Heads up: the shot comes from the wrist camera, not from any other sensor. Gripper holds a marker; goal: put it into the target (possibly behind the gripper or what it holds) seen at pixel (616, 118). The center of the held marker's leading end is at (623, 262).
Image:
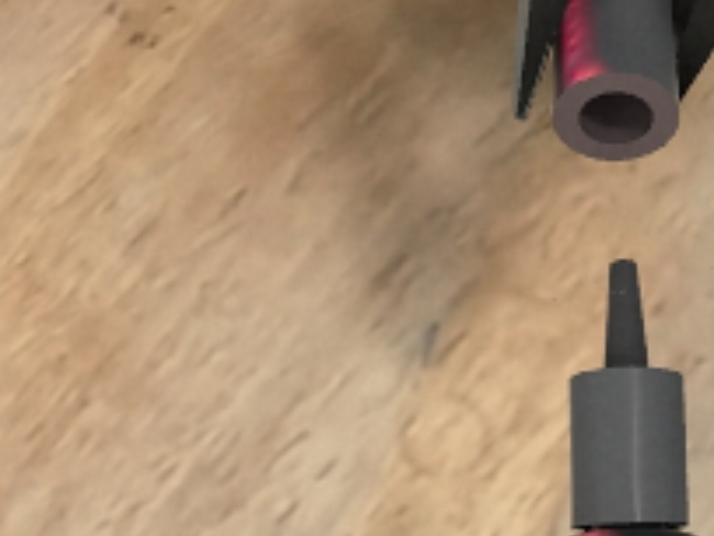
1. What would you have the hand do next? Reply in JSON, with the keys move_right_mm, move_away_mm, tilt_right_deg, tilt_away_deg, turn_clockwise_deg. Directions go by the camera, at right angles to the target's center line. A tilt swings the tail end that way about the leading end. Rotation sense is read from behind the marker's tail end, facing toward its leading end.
{"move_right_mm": -0.4, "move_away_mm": 3.1, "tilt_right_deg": 0, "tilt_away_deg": -19, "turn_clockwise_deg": 0}
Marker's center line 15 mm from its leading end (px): (627, 404)
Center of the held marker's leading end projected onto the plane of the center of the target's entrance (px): (618, 100)
